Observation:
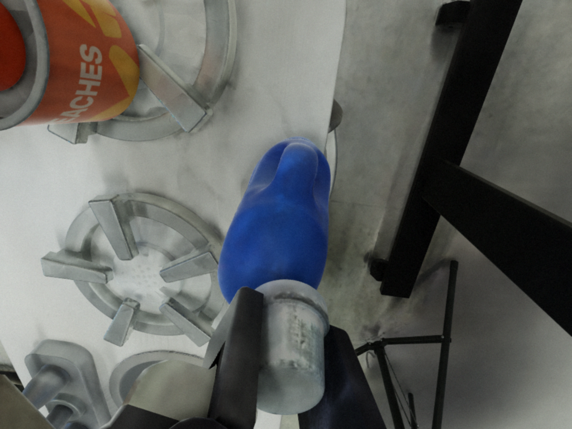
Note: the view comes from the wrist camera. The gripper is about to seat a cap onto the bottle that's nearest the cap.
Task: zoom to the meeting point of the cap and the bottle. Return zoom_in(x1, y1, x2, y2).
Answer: zoom_in(170, 239, 360, 429)
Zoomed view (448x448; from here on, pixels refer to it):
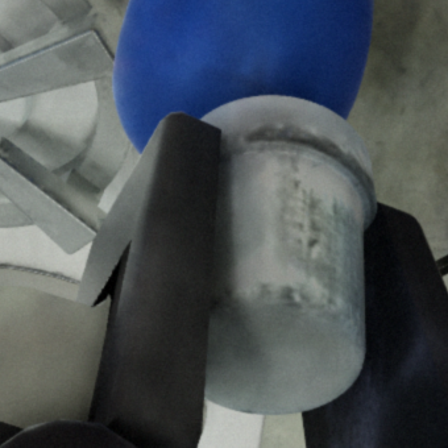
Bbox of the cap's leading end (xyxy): [177, 93, 371, 239]
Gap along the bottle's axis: 4.1 mm
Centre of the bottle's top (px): [225, 127]
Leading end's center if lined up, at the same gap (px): [221, 149]
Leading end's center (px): [273, 171]

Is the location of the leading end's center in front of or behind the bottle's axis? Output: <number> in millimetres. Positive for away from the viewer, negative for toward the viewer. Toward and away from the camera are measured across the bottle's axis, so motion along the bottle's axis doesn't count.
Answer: 2.2

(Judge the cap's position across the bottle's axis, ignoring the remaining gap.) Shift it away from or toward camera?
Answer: Toward
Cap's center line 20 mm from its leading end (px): [268, 317]
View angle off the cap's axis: 45 degrees

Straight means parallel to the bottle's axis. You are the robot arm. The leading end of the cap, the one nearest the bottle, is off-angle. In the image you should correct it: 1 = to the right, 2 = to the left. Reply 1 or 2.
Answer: 1

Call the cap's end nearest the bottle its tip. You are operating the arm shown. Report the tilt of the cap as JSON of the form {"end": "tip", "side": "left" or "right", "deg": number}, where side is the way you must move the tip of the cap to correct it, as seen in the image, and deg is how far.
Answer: {"end": "tip", "side": "right", "deg": 3}
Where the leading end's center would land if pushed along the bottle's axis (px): [276, 148]
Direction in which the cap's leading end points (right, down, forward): [0.03, -0.43, 0.90]
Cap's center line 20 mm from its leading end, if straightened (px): [257, 316]
